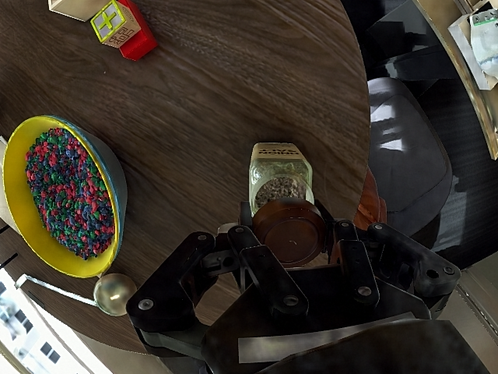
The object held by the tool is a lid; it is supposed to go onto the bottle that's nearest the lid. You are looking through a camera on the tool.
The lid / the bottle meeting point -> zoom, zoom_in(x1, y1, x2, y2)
zoom_in(190, 150, 350, 310)
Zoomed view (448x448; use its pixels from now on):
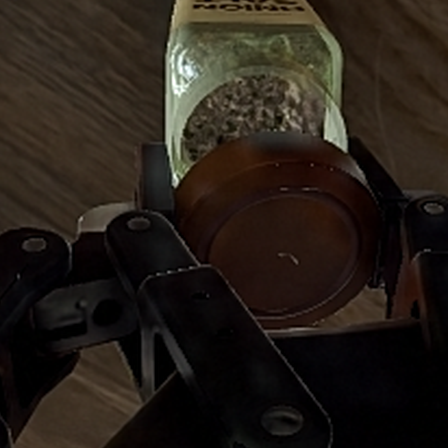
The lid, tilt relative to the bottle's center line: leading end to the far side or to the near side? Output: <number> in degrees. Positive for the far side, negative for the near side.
-8
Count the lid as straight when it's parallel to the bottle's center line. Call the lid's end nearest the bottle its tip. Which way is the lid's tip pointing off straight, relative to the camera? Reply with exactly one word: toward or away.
toward
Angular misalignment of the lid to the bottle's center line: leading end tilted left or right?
Left
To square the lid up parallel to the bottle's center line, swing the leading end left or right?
Right
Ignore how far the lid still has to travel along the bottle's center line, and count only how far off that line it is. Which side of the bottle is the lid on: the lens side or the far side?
the far side
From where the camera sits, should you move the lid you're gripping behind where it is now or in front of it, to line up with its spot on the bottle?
In front
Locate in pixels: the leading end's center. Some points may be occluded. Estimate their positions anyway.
(270, 221)
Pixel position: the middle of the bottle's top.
(260, 151)
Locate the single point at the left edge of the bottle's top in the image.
(172, 168)
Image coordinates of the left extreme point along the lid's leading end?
(167, 245)
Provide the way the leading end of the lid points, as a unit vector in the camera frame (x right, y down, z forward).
[-0.05, -0.44, 0.90]
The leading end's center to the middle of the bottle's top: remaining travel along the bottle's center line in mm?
7.3 mm
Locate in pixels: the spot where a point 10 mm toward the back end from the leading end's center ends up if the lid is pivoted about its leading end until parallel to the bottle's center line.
(274, 245)
